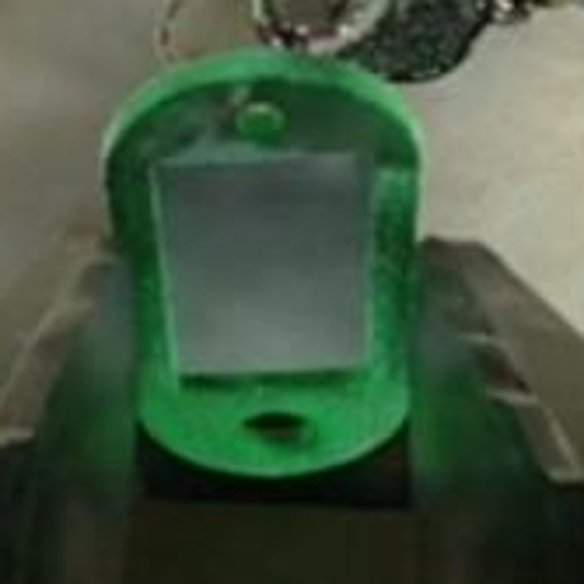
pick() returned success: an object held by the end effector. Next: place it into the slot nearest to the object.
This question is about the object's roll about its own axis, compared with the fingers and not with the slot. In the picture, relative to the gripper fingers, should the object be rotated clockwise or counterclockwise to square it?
It should be rotated clockwise.
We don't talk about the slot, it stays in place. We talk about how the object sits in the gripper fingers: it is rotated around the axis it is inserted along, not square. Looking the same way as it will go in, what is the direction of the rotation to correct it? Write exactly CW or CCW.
CW
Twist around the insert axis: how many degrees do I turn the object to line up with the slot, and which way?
5.9°, clockwise
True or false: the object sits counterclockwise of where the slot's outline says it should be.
True.
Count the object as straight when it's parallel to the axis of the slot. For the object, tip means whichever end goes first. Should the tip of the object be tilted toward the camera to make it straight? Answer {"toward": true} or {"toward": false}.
{"toward": false}
